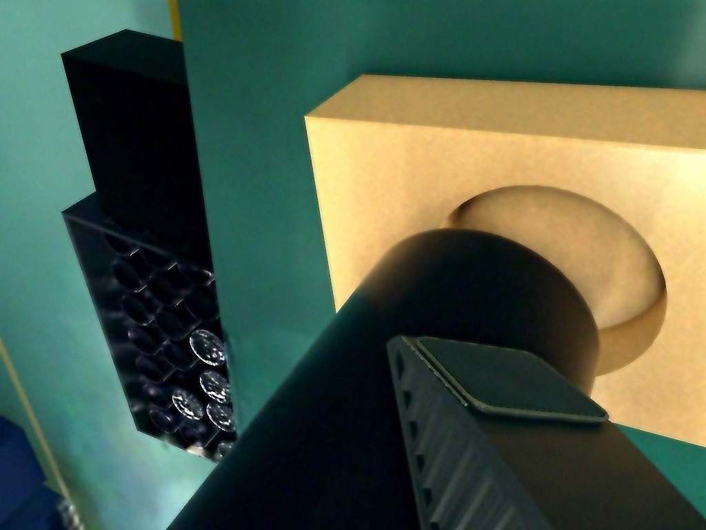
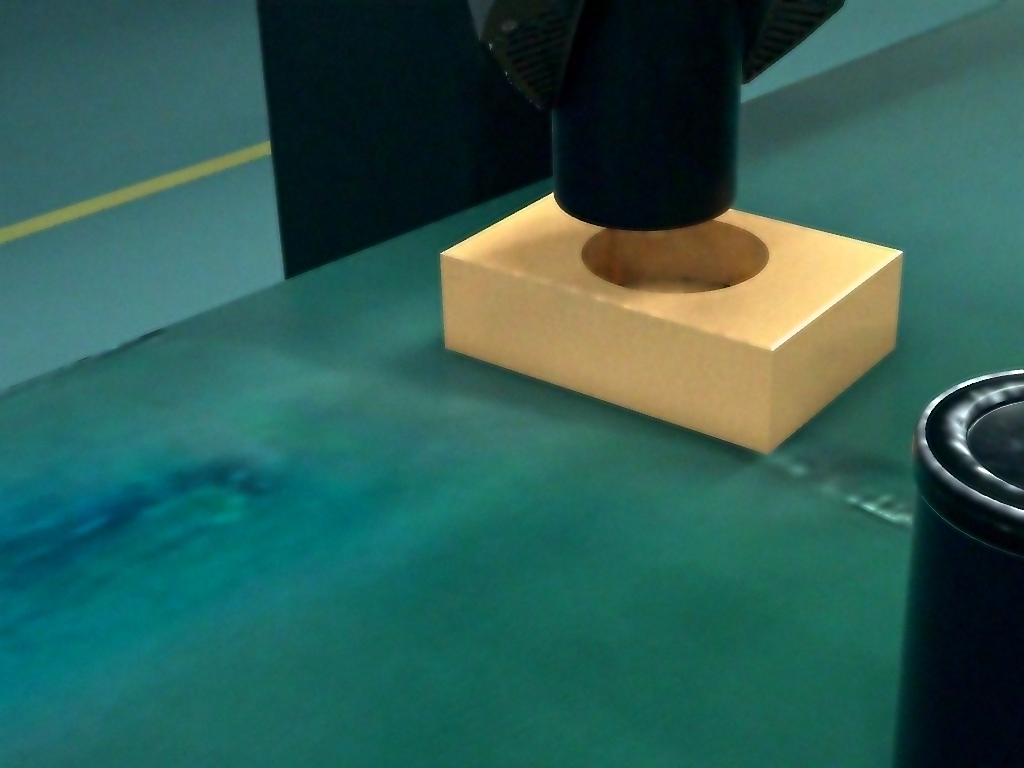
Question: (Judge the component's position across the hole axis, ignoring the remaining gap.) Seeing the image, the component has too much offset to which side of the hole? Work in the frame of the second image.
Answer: The left
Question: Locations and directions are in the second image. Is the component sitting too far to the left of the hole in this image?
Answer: Yes
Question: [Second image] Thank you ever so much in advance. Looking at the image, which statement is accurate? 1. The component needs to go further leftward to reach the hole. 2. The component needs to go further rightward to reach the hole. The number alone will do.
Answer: 2
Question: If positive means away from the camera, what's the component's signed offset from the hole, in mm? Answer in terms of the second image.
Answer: +5 mm
